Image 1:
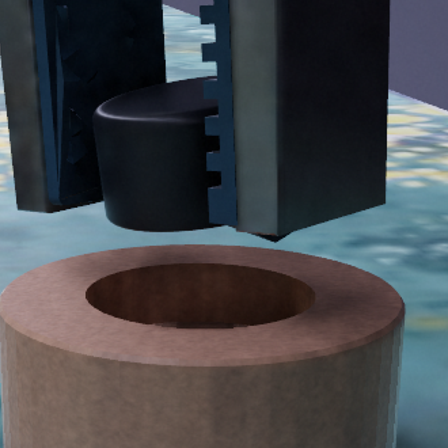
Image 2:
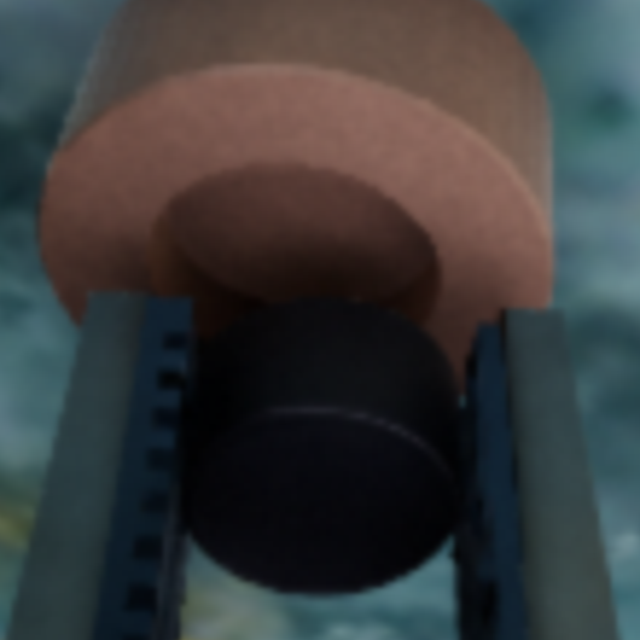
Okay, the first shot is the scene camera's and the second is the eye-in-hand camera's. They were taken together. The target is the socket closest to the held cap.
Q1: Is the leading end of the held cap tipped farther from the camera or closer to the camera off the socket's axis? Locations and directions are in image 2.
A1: Farther
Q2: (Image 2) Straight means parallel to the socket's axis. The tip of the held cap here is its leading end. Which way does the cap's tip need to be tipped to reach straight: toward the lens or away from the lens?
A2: Toward the lens, by 8.1°.
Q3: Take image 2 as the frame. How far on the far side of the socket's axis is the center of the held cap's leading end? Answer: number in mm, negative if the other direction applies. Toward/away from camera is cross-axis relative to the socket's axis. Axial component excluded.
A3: +5.8
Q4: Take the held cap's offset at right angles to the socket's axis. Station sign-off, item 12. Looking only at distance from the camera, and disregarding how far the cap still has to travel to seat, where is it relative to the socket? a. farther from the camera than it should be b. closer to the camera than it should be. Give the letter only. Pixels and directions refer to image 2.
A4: a
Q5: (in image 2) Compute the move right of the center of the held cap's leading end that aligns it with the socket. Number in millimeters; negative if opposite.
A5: -4.7
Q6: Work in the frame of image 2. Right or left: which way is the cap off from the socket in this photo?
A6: It's off to the right.
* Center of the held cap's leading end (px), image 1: (205, 201)
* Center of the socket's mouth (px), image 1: (200, 293)
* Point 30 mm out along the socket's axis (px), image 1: (203, 49)
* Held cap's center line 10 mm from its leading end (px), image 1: (194, 125)
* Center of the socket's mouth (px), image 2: (293, 273)
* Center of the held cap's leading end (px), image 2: (324, 398)
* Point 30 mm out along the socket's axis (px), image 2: (248, 538)
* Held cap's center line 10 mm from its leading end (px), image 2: (322, 476)
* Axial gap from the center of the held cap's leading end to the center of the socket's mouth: 10.2 mm
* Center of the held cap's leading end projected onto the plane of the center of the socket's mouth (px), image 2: (334, 318)
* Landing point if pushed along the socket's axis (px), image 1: (203, 277)
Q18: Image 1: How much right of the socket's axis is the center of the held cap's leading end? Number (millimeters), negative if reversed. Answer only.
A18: +0.5
